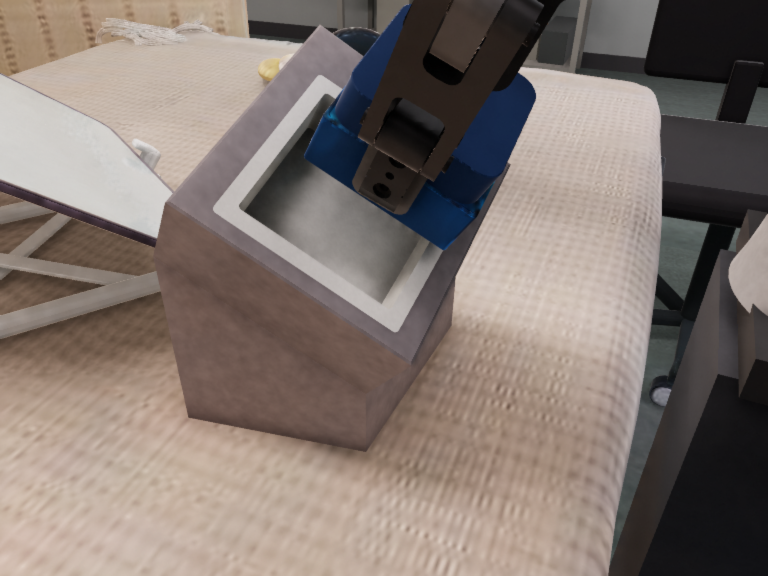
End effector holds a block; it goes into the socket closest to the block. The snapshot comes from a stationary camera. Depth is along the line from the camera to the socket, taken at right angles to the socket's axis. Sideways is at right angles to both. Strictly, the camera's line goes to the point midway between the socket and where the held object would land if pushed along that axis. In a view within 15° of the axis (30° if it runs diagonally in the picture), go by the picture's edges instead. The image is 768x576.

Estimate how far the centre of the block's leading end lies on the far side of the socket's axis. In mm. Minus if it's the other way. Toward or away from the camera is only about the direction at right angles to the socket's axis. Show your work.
Leading end at (409, 151), socket at (359, 194)
Gap along the axis ≈ 5.2 mm
Pushed straight in, it lands at (403, 158)
Its miss has a component of 55.2 px away from the camera
Scale that way ≈ 1.98 px/mm
Offset = 55.2 / 1.98 = 27.9 mm
Answer: 27.9
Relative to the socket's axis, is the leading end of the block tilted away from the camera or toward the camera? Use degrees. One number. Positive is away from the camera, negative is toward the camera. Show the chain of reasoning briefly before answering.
If it were straight, the block would be seen about 42° from end-on
It's seen about 46° from end-on
Its rear end leans 46 - 42 = 4° away from the camera, so its leading end points toward the camera
Answer: -4
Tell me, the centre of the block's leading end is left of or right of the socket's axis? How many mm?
right, 5.4 mm
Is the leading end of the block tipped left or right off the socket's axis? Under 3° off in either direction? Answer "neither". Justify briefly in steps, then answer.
Leading end at (409, 151)
10 mm back along its center line: (419, 136)
If it were straight, that would be at (420, 138)
The difference has a component of 1.1 px left
At about 2.59 px/mm, that's 1.1 / 2.59 = 0.4 mm
Its rear end leans asin(0.4 / 10) = 2° that way, so its leading end points right
Answer: neither
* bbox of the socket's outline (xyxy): [236, 88, 461, 312]
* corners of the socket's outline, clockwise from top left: (328, 88), (461, 184), (393, 312), (236, 206)
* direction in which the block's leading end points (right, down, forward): [-0.38, 0.44, 0.81]
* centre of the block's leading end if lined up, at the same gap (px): (364, 187)
